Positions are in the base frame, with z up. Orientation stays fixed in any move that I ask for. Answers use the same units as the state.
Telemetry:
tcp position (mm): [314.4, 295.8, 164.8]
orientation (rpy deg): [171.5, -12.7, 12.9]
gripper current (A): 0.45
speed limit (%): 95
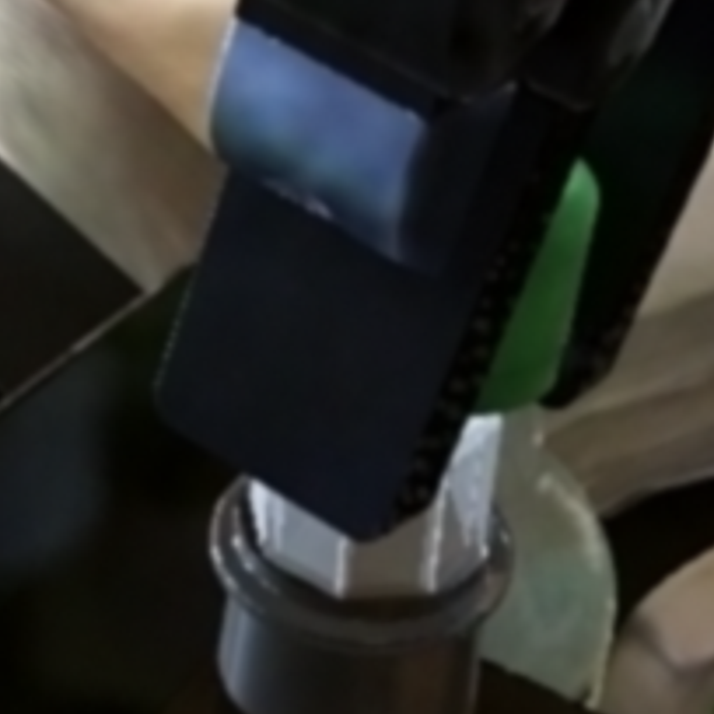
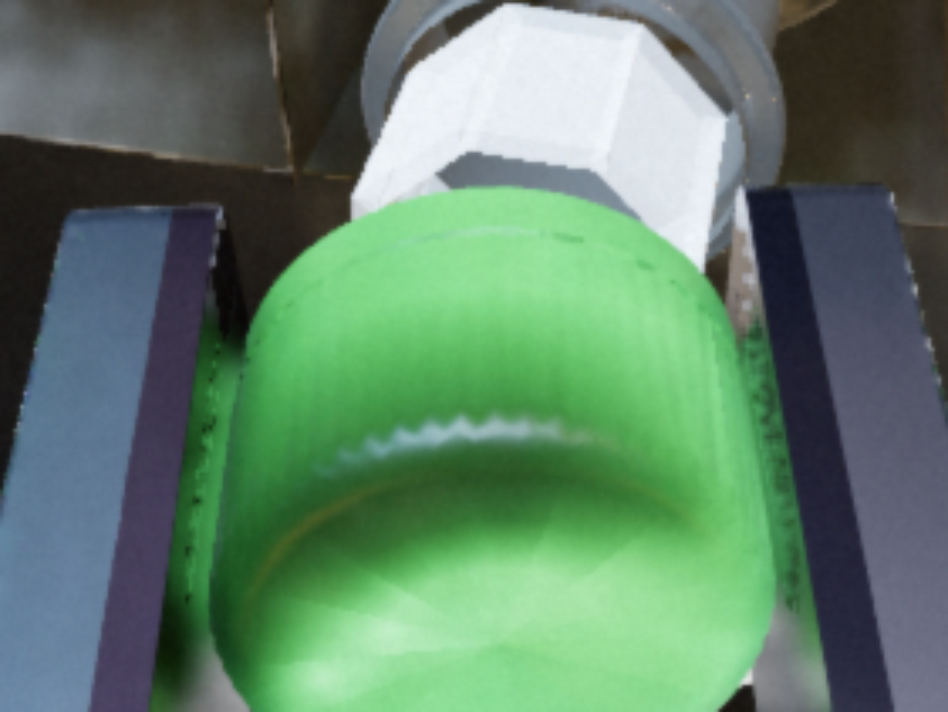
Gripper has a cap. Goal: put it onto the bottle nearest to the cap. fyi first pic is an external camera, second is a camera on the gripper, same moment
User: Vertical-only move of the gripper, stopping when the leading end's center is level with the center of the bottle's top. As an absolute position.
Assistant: [314.4, 295.8, 158.3]
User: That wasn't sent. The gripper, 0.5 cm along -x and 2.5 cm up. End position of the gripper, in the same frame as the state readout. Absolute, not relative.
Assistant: [309.4, 295.8, 189.8]
